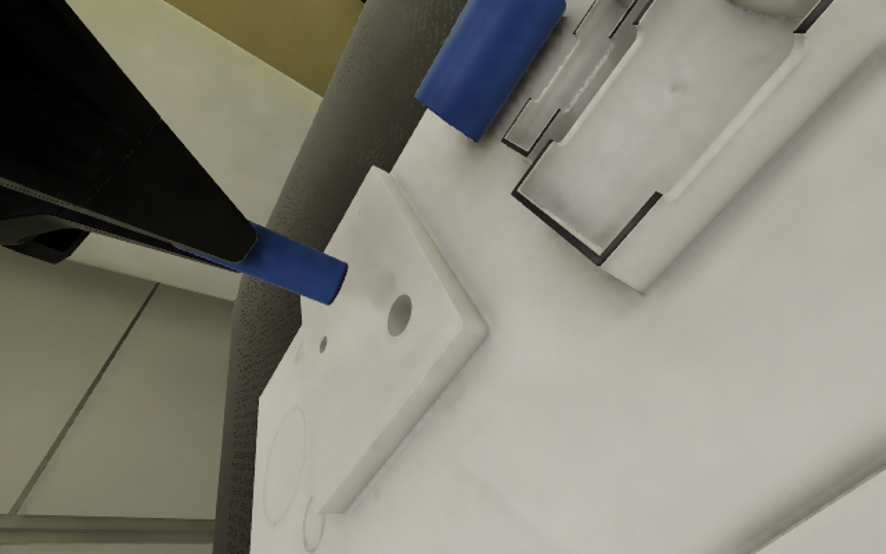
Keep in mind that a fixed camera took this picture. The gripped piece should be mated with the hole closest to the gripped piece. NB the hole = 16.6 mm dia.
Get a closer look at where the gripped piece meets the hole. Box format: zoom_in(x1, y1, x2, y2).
zoom_in(180, 170, 450, 440)
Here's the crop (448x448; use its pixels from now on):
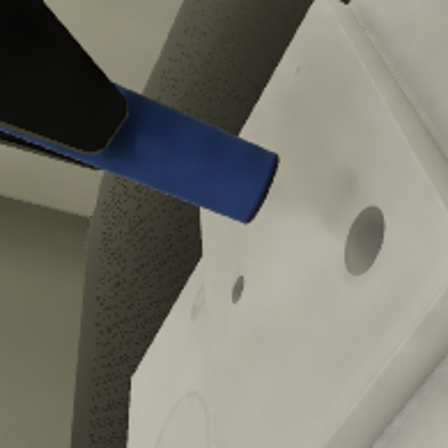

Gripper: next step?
Swing the gripped piece's tail end 5° toward the bottom of the picture and 12° to the near side, pivoting on its leading end. Move the gripped piece 4.1 mm toward the bottom of the picture and 1.5 mm to the far side. Then push it straight in.

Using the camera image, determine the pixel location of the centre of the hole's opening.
(363, 240)

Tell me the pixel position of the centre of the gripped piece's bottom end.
(264, 189)

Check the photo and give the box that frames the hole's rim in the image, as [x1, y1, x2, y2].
[344, 205, 384, 275]

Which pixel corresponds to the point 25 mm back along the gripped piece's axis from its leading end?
(142, 140)

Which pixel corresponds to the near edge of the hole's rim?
(381, 246)

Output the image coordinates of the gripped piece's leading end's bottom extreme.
(248, 225)

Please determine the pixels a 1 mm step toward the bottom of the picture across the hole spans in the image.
4.3

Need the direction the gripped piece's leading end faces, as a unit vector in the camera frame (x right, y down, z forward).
[0.85, 0.39, 0.36]

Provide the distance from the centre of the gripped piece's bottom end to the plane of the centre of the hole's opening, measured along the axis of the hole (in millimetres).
27.2 mm

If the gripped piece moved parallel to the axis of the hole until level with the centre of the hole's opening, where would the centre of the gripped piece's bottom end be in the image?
(371, 224)

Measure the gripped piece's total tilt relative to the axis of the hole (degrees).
13°
